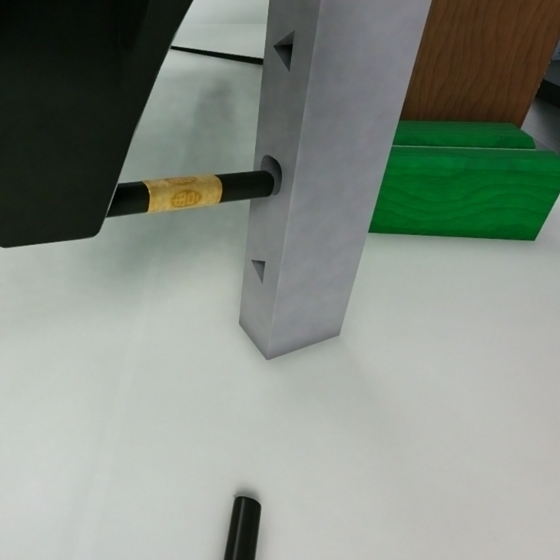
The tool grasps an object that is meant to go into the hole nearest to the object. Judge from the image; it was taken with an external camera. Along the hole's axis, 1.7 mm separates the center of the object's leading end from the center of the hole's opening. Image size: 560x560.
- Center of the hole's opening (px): [270, 175]
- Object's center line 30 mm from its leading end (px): [169, 194]
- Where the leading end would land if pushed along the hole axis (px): [272, 182]
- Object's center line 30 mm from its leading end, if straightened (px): [163, 205]
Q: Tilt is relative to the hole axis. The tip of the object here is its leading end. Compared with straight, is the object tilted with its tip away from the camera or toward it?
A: It's tilted with its tip away from the camera.
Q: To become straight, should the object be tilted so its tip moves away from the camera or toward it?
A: It should be tilted so its tip moves toward the camera.
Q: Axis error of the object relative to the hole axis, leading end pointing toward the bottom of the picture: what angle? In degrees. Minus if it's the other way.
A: 5
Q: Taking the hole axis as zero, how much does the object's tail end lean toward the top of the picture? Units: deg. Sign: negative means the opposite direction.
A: 5
